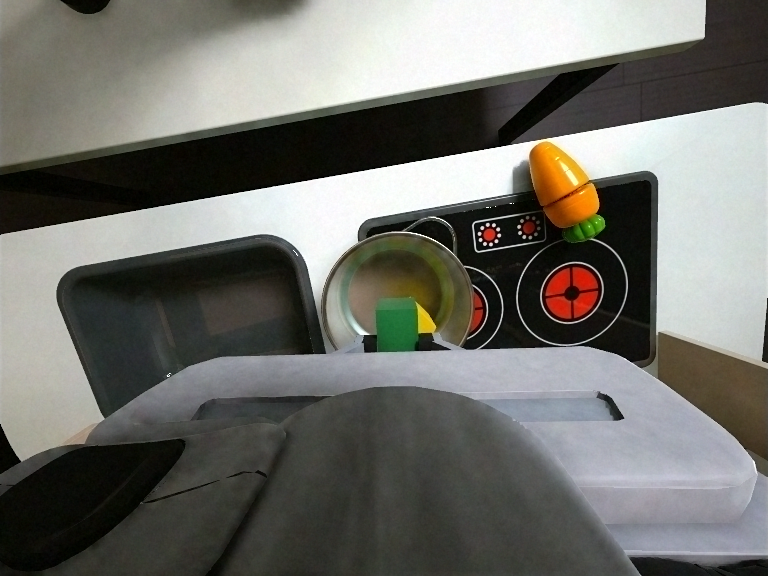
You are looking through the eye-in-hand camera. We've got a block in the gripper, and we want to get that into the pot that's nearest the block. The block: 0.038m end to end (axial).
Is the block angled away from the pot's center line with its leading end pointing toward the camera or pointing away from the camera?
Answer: away
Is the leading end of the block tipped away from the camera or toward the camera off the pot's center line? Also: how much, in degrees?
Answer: 2° away
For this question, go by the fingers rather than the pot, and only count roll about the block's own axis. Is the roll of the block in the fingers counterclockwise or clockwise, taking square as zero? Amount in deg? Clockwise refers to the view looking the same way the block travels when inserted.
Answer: 0°
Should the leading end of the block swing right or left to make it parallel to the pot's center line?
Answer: left
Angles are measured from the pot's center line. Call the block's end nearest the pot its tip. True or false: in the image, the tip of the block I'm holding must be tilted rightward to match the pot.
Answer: False
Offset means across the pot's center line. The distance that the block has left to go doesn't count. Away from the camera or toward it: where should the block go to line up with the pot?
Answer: Toward it
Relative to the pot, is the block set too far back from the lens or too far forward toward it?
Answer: Too far back from the lens, 7.0 mm.
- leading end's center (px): x=397, y=321
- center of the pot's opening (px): x=398, y=310
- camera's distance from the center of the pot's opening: 21.7 cm
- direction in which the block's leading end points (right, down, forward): [0.05, -0.16, 0.99]
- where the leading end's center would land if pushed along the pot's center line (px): x=397, y=319
